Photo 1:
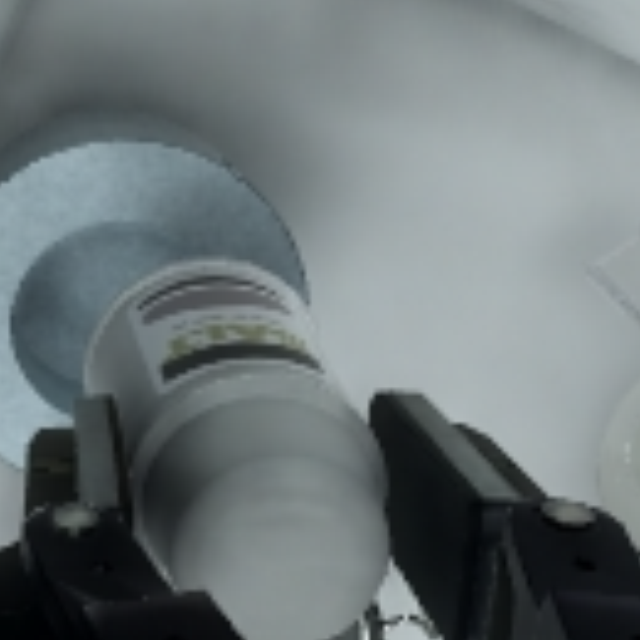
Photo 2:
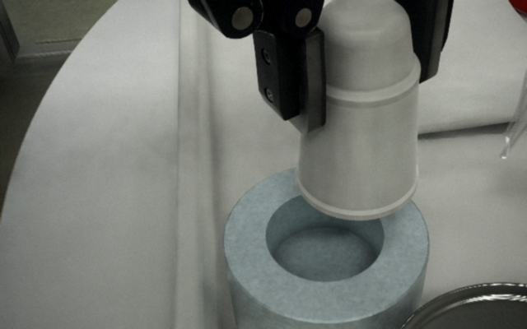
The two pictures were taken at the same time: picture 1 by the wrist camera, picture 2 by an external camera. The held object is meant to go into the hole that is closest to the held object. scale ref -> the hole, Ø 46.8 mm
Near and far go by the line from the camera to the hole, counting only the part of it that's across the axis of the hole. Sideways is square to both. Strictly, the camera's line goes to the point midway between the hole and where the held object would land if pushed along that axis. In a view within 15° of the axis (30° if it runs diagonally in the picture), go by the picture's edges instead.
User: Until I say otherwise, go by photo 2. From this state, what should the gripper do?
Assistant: Move the held object 11.8 mm left and 7.9 mm closer to the camera. Then guide it straight in.
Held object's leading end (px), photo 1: (202, 370)
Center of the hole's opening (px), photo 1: (118, 326)
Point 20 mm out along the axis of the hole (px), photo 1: (126, 359)
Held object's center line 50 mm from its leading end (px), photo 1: (255, 496)
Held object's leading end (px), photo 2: (356, 175)
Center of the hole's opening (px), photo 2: (324, 233)
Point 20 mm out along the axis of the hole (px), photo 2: (324, 198)
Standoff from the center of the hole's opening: 24.7 mm
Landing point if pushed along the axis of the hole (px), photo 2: (354, 219)
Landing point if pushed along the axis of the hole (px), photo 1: (184, 328)
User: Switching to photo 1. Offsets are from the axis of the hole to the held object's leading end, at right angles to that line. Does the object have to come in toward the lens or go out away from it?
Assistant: in
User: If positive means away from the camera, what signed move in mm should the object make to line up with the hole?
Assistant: -5.2 mm
